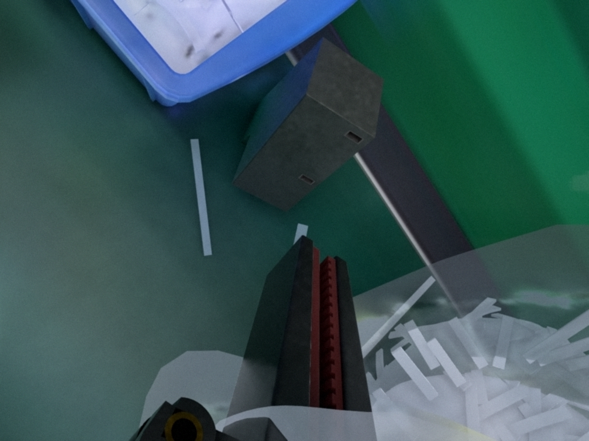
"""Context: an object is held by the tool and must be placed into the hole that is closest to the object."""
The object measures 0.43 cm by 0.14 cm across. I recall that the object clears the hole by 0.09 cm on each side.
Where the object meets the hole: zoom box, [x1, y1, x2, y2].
[270, 160, 370, 260]
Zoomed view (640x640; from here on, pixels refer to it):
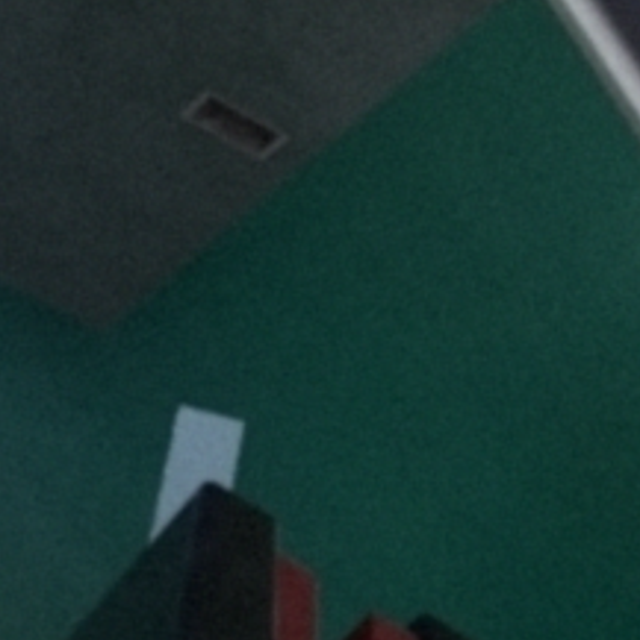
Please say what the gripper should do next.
Swing the object's tail end 16.8° away from the camera, pivoting on its leading end. Turn it 20.7° clockwise, as seen from its tail end. Move the object 3 mm left. Then slide it straight in.
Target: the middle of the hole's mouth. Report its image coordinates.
[234, 125]
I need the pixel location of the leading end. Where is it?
[210, 421]
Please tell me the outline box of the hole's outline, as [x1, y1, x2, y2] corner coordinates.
[188, 96, 281, 154]
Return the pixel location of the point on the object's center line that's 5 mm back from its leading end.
[199, 471]
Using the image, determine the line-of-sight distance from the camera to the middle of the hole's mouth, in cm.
18.9 cm
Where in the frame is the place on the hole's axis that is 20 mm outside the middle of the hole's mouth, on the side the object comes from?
[176, 350]
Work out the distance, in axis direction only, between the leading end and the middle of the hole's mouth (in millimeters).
25
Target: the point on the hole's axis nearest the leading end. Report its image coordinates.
[160, 412]
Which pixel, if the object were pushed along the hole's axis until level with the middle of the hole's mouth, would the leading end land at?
[281, 133]
